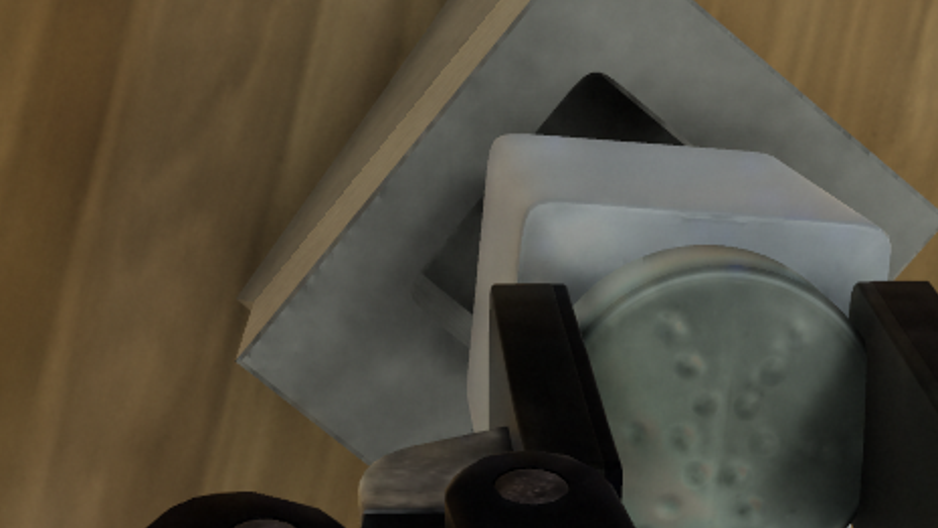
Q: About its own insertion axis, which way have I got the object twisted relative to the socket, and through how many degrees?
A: Counterclockwise, through 35 degrees.
